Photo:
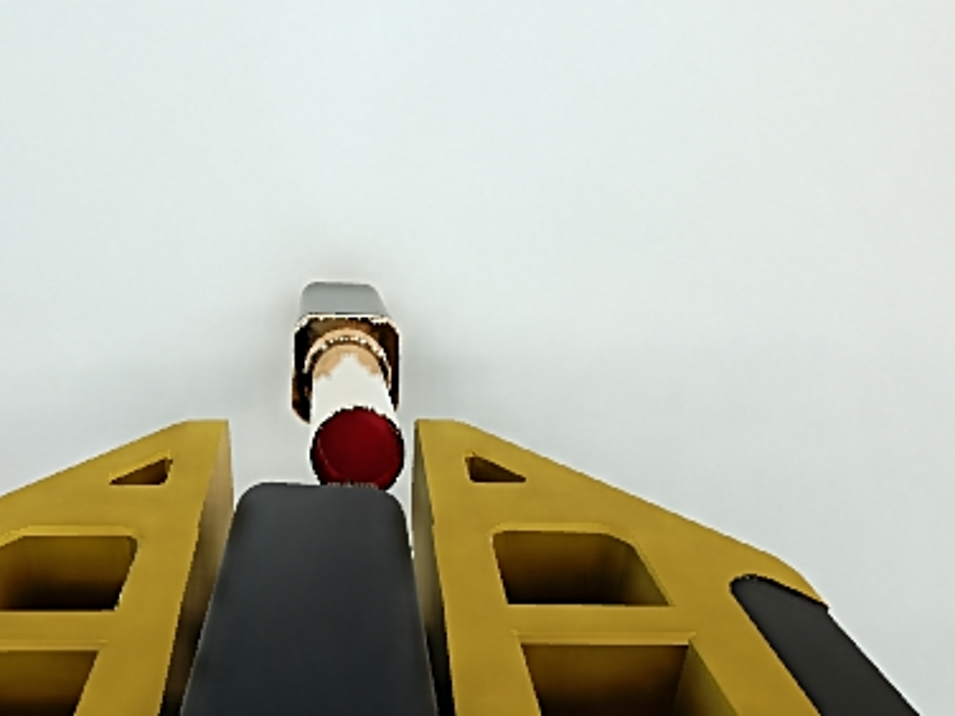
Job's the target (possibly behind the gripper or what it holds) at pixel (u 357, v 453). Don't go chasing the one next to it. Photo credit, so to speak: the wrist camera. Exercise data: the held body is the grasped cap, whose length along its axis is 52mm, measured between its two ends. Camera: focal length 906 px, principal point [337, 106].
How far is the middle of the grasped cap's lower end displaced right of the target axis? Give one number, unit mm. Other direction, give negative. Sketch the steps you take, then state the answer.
Leading end at [317, 571], target at [357, 453]
Gap along the axis ≈ 8.6 mm
Pushed straight on, it lands at [317, 533]
Its miss has a component of 44.5 px left
Scale that way ≈ 10.49 px/mm
Offset = 44.5 / 10.49 = 4.2 mm
=> -4.2
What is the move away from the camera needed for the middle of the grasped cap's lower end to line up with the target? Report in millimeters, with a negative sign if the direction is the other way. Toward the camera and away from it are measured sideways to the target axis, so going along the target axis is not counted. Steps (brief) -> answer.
Leading end at [317, 571], target at [357, 453]
Gap along the axis ≈ 8.6 mm
Pushed straight on, it lands at [317, 533]
Its miss has a component of 77.1 px farther from the camera
Scale that way ≈ 10.82 px/mm
Offset = 77.1 / 10.82 = 7.1 mm
=> -7.1
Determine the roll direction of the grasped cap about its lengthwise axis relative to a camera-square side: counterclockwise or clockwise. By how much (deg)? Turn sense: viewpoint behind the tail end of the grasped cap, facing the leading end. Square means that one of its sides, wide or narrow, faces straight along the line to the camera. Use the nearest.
0°
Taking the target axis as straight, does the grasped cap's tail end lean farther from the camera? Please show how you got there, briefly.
If it were straight, the grasped cap would be seen about 22° from end-on
It's seen about 26° from end-on
Its tail end leans 26 - 22 = 4° farther from the camera, so its leading end points closer to the camera
=> yes
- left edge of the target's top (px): [309, 456]
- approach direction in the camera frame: [-0.02, 0.09, 1.00]
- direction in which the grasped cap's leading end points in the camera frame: [0.00, 0.02, 1.00]
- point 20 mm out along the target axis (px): [368, 533]
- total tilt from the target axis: 4°
